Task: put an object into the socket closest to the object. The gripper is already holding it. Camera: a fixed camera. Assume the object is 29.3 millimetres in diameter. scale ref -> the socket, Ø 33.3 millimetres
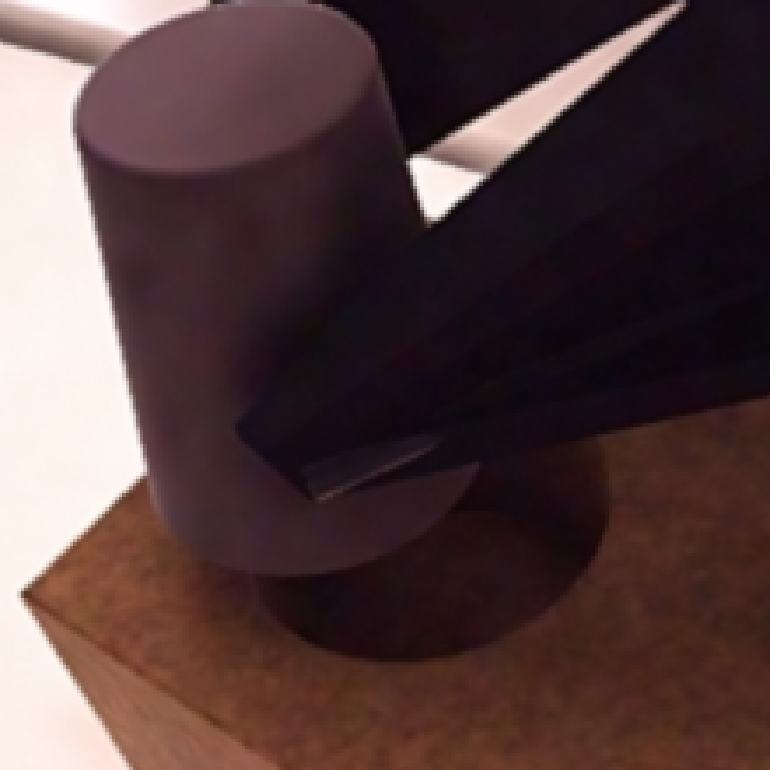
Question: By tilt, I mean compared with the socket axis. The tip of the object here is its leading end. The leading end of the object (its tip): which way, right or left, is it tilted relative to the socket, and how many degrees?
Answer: Left, 4°
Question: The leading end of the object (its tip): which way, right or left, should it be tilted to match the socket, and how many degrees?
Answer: Right, 4°
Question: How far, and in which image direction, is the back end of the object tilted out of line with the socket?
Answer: 4° to the right
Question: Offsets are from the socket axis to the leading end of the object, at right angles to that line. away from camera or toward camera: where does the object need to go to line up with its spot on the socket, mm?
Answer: toward camera, 3.4 mm
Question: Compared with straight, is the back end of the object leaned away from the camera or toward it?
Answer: Away from the camera
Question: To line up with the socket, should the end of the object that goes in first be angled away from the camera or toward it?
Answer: away
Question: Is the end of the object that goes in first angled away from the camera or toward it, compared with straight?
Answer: toward
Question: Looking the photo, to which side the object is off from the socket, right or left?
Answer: Left
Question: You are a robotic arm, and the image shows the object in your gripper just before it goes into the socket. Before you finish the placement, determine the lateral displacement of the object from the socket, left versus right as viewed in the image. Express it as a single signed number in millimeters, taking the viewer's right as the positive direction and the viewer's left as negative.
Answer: -7.4 mm
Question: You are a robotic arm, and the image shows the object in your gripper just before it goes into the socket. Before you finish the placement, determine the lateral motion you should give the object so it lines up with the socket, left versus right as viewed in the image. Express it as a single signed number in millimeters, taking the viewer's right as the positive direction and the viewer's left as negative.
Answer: +7.4 mm
